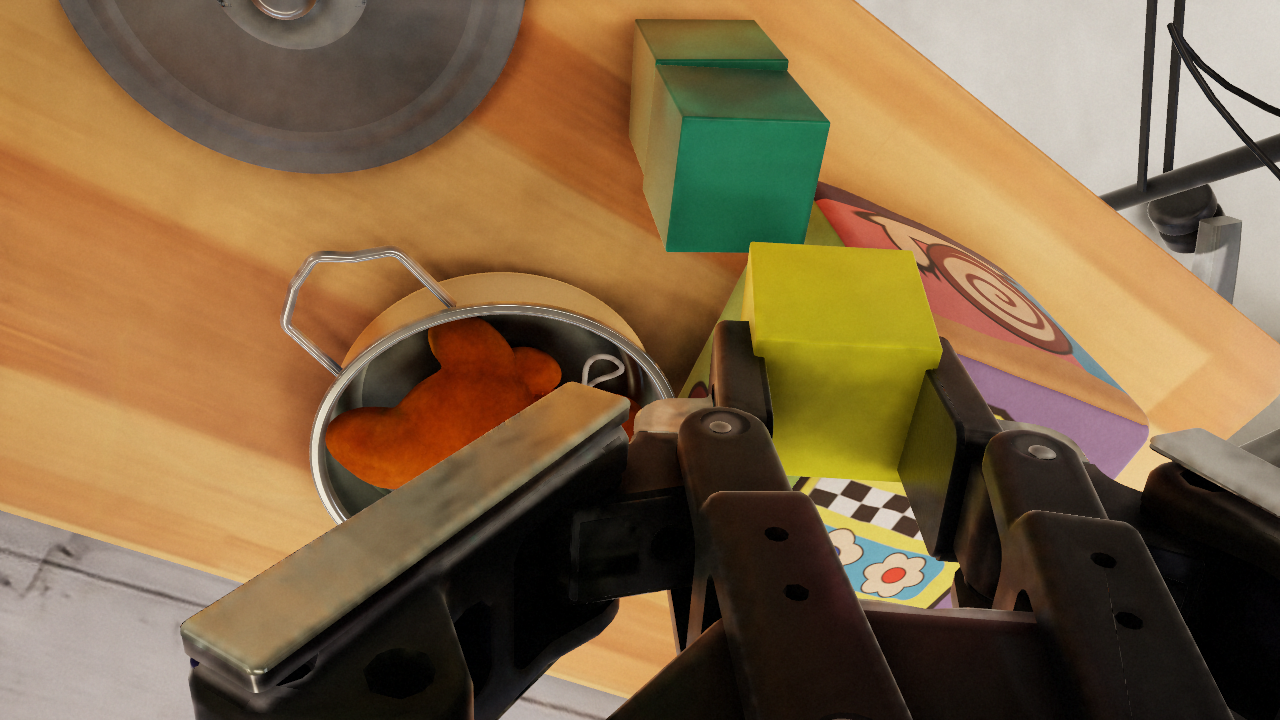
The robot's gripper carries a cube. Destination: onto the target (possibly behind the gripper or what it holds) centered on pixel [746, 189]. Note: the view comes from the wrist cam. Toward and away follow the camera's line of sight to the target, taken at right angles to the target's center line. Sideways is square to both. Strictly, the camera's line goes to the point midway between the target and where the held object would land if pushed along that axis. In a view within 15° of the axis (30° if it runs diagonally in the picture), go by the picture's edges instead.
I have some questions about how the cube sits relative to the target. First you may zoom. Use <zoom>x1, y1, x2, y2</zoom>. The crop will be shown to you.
<zoom>480, 40, 930, 490</zoom>
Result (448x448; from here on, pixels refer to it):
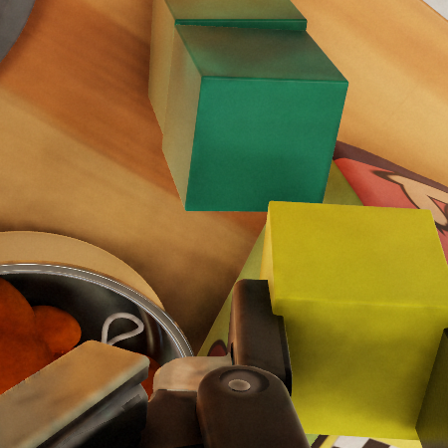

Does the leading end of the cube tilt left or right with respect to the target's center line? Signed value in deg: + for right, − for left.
+12

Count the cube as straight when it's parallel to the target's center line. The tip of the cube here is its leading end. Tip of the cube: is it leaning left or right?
Right.

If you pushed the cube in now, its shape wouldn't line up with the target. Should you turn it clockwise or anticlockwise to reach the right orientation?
Turn it clockwise.

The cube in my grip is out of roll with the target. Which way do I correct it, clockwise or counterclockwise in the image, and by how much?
Clockwise, by 4°.

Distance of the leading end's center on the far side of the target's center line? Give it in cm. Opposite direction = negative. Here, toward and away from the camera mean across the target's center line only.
+1.64

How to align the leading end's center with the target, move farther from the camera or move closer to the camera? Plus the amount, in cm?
1.64 cm closer

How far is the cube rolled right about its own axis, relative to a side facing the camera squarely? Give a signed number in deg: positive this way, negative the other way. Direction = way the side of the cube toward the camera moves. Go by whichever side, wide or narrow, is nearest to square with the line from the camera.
+15
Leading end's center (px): (337, 271)
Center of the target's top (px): (265, 148)
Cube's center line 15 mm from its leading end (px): (345, 322)
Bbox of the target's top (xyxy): [183, 75, 351, 213]
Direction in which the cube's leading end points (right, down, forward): [0.06, -0.63, 0.77]
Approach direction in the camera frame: [-0.16, -0.58, 0.80]
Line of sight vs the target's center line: 30 degrees
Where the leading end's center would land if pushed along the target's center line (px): (300, 207)
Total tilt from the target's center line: 13 degrees
